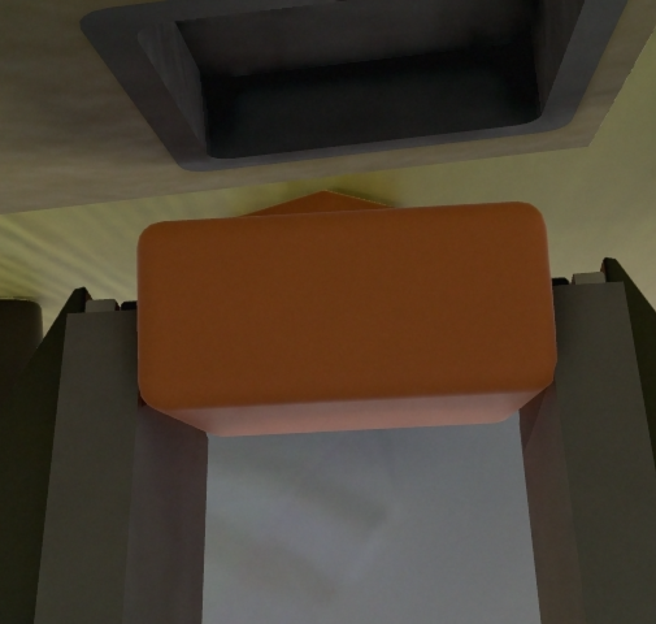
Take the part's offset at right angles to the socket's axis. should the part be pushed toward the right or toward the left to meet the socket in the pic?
toward the right

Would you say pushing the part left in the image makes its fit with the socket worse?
Yes

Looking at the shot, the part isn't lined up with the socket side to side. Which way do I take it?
Right

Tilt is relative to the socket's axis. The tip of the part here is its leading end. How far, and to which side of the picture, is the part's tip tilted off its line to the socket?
3.2° to the right

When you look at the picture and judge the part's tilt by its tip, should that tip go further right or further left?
The tip should go further left.

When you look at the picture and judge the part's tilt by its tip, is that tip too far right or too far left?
The tip is too far right.

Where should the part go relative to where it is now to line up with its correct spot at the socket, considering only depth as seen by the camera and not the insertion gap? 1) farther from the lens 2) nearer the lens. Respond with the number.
2

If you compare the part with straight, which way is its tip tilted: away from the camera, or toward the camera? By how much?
Away from the camera, 1.7 degrees

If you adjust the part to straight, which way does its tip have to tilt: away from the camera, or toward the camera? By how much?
Toward the camera, 1.7 degrees
